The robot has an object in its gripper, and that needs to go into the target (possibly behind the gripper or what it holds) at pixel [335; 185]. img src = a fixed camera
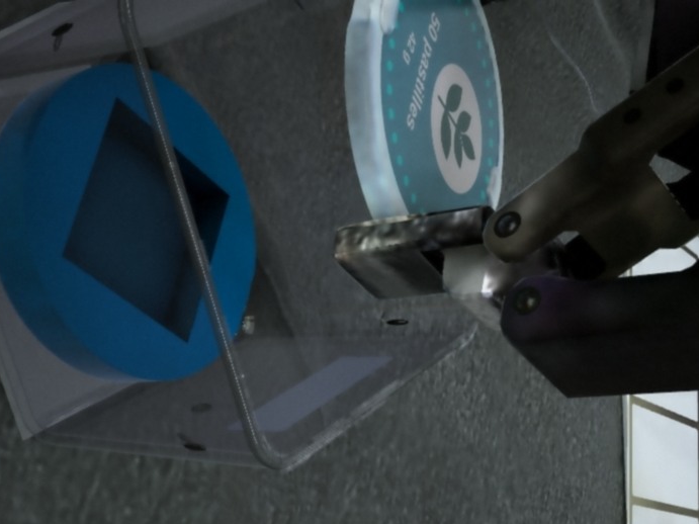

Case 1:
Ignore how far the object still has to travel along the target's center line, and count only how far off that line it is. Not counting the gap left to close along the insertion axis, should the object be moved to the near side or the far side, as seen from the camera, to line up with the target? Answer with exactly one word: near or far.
near
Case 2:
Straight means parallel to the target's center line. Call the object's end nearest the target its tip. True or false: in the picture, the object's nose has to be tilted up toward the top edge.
False
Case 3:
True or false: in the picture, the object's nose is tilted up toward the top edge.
True
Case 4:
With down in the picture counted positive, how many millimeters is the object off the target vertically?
-12.4 mm
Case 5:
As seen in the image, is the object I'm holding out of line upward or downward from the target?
upward
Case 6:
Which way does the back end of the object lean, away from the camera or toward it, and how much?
Away from the camera, 5.5 degrees.
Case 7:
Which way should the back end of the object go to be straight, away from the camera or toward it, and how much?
Toward the camera, 5.5 degrees.
